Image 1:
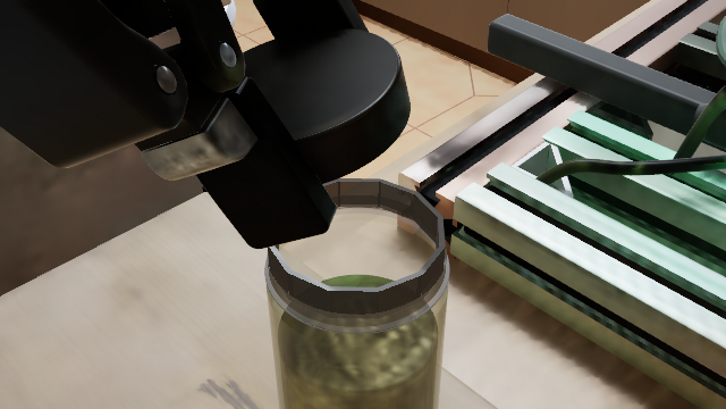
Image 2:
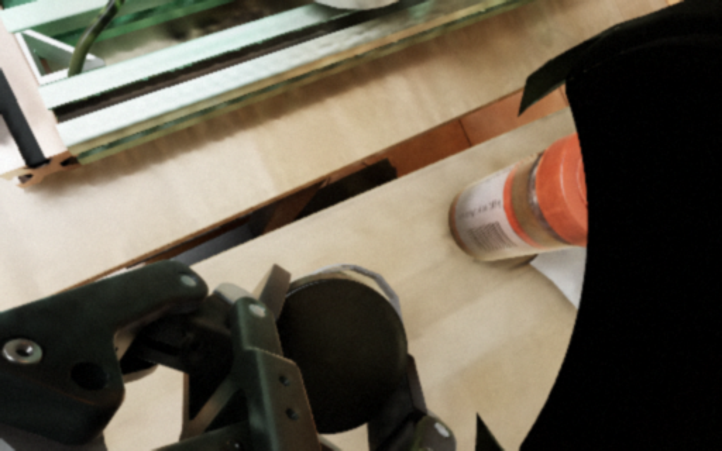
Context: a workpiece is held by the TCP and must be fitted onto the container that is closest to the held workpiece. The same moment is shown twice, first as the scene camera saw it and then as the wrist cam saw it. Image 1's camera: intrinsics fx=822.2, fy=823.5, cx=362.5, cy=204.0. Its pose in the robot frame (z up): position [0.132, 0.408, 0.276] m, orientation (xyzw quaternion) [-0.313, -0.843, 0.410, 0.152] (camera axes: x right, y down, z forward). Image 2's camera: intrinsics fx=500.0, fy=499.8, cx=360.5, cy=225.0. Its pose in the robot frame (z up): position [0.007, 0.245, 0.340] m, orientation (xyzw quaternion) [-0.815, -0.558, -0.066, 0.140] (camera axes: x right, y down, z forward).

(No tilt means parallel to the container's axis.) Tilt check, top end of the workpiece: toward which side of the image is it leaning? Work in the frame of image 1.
Left

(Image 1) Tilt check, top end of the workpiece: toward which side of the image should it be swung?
Right

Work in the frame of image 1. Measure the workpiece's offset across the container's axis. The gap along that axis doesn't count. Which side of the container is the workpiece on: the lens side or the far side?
the far side

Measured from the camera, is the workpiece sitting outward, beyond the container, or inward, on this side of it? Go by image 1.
Outward

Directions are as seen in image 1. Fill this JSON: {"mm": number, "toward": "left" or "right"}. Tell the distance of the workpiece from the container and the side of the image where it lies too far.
{"mm": 11, "toward": "left"}
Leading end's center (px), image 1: [307, 125]
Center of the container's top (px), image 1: [356, 230]
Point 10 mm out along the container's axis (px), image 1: [355, 198]
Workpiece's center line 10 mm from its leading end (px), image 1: [296, 90]
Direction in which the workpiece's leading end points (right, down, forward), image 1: [0.21, 0.76, 0.61]
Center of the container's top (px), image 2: [350, 321]
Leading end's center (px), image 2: [326, 346]
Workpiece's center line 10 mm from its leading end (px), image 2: [330, 355]
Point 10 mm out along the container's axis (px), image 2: [357, 322]
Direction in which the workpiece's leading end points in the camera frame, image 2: [-0.21, -0.05, 0.98]
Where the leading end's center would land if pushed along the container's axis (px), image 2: [314, 341]
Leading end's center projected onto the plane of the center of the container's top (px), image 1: [311, 202]
